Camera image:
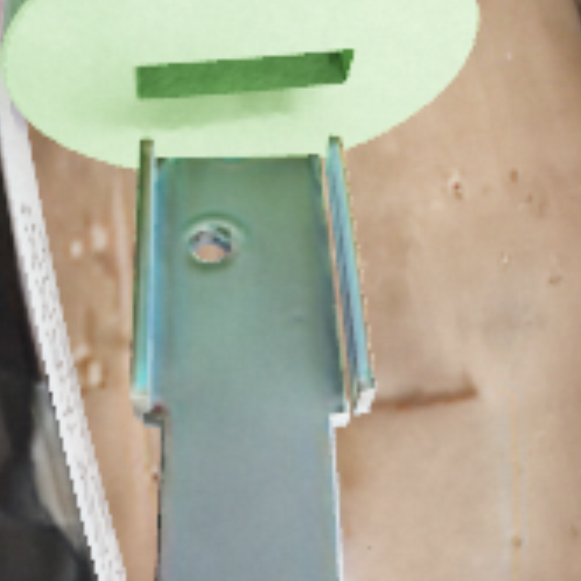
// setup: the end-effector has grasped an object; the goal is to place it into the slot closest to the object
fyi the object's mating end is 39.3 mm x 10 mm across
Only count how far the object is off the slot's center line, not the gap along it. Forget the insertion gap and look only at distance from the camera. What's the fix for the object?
Move it toward the camera.
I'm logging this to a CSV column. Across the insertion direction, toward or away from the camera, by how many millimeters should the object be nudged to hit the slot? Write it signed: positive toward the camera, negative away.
12
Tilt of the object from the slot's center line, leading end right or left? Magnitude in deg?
3° right
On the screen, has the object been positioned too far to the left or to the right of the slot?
It has been positioned too far to the left.
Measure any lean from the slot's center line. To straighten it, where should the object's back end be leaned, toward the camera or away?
It should be leaned away from the camera.
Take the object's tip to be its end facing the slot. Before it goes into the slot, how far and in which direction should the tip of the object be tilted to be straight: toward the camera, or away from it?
14° toward the camera
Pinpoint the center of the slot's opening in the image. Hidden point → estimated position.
(243,75)
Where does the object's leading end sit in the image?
(239,150)
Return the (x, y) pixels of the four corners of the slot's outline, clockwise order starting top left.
(131,65), (355,48), (346,83), (136,100)
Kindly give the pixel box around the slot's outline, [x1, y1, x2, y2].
[131, 48, 355, 100]
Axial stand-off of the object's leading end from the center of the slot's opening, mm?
10 mm
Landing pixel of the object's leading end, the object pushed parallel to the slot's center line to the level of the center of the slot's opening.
(234,106)
